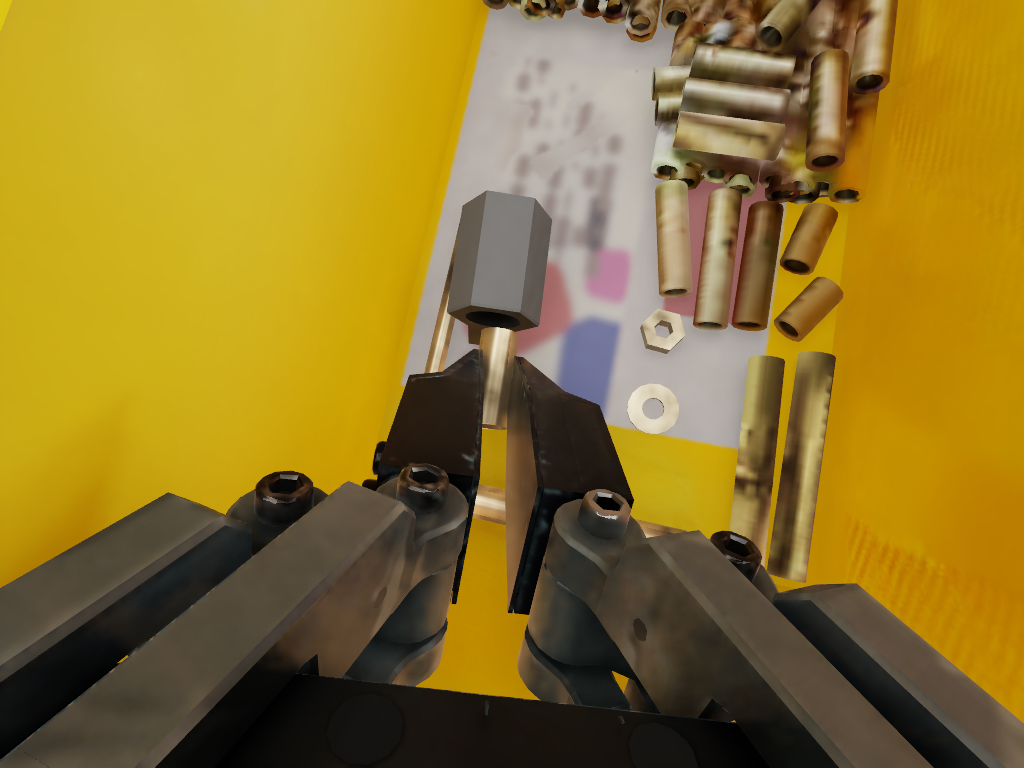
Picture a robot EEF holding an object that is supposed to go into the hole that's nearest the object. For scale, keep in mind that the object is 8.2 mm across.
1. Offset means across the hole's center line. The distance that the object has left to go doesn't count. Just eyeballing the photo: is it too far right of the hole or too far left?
It's too far right.
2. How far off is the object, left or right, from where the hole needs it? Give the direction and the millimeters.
1.9 mm right
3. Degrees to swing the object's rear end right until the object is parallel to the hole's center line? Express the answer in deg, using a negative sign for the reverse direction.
0
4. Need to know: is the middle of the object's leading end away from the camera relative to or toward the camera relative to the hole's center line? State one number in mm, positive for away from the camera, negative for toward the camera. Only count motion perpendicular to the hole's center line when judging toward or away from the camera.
-0.2
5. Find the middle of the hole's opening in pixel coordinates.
[493, 319]
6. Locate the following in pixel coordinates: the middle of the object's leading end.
[499, 333]
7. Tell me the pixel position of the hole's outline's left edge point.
[465, 316]
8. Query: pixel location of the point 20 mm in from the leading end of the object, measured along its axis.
[487, 423]
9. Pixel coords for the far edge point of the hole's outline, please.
[492, 326]
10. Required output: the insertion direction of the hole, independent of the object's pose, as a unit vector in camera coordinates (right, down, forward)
[0.13, -0.98, 0.16]
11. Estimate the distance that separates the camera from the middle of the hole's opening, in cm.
12.7 cm
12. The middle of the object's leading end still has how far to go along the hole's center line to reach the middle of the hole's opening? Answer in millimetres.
3.0 mm
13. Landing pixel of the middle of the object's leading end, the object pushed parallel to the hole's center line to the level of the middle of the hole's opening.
[501, 320]
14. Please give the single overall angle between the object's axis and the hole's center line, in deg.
4°
